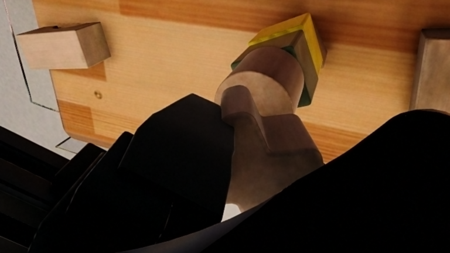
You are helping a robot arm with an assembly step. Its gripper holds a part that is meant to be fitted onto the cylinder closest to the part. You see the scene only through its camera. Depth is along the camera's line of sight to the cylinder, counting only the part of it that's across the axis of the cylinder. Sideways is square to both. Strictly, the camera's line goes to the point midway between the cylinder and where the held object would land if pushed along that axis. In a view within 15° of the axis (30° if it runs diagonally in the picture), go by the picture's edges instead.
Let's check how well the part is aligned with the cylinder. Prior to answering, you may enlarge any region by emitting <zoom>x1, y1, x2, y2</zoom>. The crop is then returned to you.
<zoom>150, 20, 370, 240</zoom>
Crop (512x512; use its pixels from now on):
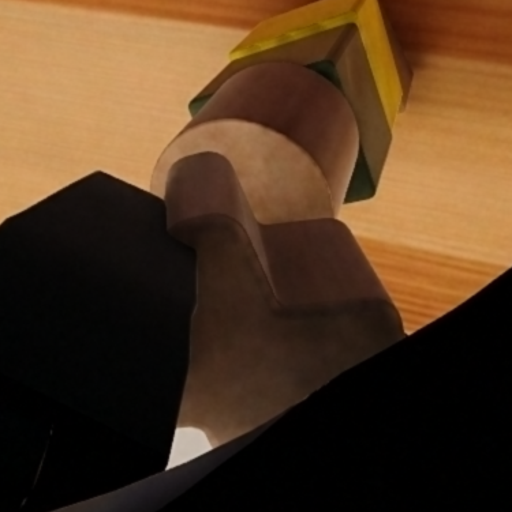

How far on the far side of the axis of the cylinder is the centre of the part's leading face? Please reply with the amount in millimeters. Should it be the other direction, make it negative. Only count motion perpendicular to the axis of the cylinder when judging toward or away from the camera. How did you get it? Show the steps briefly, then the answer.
Leading end at (227, 273), cylinder at (237, 211)
Gap along the axis ≈ 19.4 mm
Pushed straight on, it lands at (264, 206)
Its miss has a component of 17.5 px towards the camera
Scale that way ≈ 5.9 px/mm
Offset = 17.5 / 5.9 = 3.0 mm
Final answer: -3.0

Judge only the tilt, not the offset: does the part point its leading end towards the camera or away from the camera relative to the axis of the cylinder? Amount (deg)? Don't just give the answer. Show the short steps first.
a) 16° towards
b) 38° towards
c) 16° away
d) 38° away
Leading end at (227, 273)
20 mm back along its center line: (236, 351)
If it were straight, that would be at (172, 371)
The difference has a component of 41.0 px towards the camera
At about 7.34 px/mm, that's 41.0 / 7.34 = 5.6 mm
Its rear end leans asin(5.6 / 20) = 16° that way, so its leading end points away from the camera
Final answer: c

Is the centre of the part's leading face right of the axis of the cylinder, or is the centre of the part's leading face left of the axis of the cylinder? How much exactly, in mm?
right, 3.1 mm

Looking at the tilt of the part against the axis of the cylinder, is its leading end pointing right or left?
left
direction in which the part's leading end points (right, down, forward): [0.02, -0.36, 0.93]
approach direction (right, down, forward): [0.34, -0.48, 0.81]
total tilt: 21°
